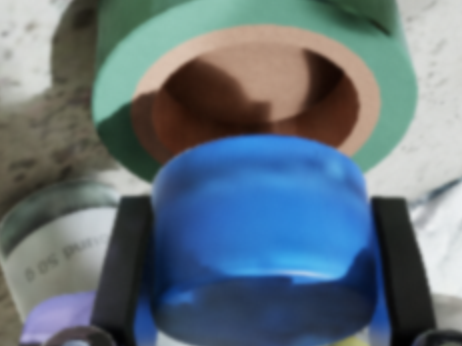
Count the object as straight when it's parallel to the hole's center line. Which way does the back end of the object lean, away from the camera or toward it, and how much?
Away from the camera, 6 degrees.
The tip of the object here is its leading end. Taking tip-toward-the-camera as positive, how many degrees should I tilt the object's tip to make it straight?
-6 degrees
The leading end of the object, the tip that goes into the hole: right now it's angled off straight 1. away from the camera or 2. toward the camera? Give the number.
2
